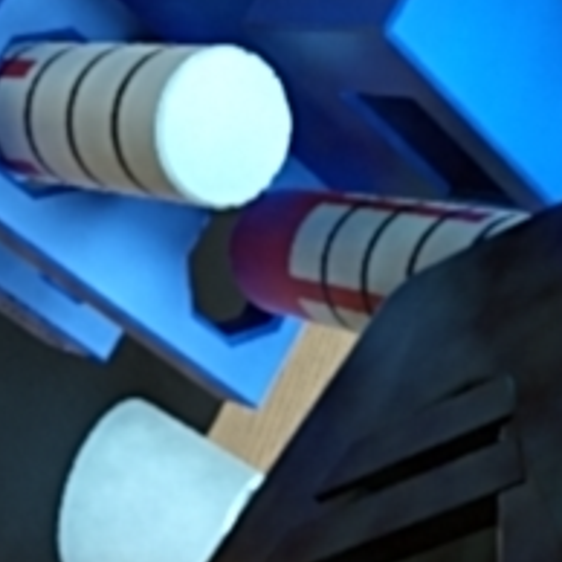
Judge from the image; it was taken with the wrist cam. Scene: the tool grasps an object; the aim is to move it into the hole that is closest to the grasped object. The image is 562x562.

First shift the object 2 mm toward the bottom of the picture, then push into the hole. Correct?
No. Swing the object's rear end 11° away from the viewer, pivoting on its leading end. Then make that move, and push it straight in.
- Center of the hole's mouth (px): (246, 269)
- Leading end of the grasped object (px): (268, 246)
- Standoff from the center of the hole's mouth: 2 mm
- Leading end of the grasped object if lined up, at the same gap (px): (261, 272)
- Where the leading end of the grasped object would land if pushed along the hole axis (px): (253, 244)
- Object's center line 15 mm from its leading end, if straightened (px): (408, 271)
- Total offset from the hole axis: 2 mm
